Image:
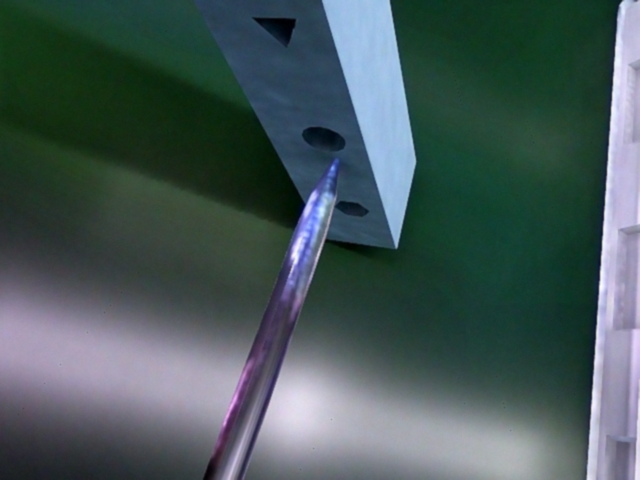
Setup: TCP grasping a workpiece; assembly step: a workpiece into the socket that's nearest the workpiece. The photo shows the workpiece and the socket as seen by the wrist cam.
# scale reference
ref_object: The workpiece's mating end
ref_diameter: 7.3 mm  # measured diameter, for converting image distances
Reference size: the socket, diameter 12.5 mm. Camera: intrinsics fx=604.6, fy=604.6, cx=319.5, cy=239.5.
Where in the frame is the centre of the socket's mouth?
(323, 139)
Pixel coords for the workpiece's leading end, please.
(336, 160)
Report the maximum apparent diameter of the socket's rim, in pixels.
45 px
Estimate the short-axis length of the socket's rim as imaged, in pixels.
22 px
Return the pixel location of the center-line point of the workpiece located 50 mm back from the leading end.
(280, 316)
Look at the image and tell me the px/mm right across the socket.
3.6
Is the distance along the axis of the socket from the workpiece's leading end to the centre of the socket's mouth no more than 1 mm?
Yes
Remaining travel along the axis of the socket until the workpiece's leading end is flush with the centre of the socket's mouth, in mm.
0 mm
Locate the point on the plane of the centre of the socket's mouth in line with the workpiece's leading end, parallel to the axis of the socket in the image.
(336, 158)
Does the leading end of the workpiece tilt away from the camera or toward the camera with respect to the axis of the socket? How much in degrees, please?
Away, 7°
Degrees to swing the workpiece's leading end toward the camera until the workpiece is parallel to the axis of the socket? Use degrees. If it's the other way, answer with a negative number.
7
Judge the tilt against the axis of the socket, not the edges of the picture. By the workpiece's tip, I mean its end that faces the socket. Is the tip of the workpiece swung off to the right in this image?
Yes.
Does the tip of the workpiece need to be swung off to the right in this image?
No.
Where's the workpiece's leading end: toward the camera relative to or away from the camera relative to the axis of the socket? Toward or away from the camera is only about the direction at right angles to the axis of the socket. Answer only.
Away
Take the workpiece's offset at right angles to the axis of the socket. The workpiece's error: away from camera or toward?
Away from the camera.
